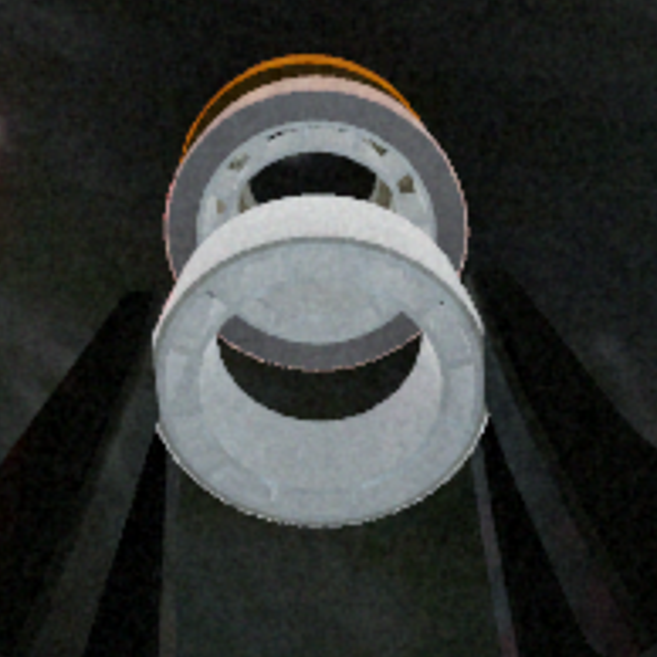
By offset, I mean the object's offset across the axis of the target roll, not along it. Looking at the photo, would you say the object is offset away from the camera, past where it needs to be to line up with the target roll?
Yes
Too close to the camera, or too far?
Too far.
